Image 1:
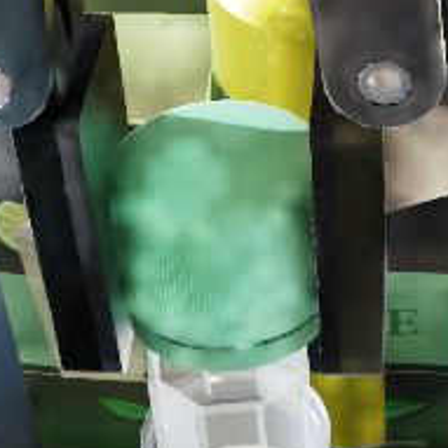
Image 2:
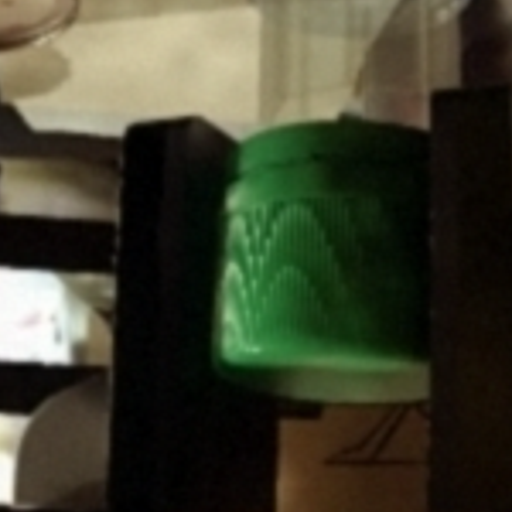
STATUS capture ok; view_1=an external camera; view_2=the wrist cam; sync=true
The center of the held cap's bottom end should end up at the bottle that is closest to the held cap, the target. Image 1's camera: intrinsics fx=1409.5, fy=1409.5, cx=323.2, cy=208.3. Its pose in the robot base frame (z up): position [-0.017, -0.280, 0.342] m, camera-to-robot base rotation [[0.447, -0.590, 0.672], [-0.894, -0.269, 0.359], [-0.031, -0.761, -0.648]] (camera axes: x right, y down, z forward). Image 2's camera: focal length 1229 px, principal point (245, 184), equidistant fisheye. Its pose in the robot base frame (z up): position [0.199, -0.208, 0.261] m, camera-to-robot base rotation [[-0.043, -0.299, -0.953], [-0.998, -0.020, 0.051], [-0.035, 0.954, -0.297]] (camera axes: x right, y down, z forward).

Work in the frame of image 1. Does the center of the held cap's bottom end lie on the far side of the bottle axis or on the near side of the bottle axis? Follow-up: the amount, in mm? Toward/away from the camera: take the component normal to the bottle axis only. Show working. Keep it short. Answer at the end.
Image 1: leading end at (231, 299), bottle at (227, 353)
Image 2: leading end at (354, 168), bottle at (359, 120)
Let g be the gap along the axis, d the offset away from image 1's camera, and s the offset to the right in image 1
s ≈ 1.2 mm
In image 1 it looks 6.3 mm out along the axis: 0.7 g + 0.72 d = 6.3
In image 2 it looks 4.7 mm out along the axis: 0.94 g - 0.3 d - 0.18 s = 4.7
Solving: g = 6.1 mm, d = 2.8 mm
=> 2.8 mm to the far side
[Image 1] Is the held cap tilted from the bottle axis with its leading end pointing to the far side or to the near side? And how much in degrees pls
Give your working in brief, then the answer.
If it were straight, the held cap would be seen about 46° from end-on
It's seen about 49° from end-on
Its tail end leans 49 - 46 = 3° to the far side, so its leading end points to the near side
=> 3 degrees to the near side
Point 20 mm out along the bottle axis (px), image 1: (214, 229)
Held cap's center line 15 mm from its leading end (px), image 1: (221, 200)
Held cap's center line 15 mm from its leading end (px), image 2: (348, 318)
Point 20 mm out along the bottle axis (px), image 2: (357, 314)
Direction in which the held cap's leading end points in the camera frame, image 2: [0.06, -0.94, 0.34]
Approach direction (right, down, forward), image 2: [0.03, -0.95, 0.30]
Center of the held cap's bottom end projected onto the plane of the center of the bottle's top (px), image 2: (354, 109)
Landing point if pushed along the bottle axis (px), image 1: (235, 335)
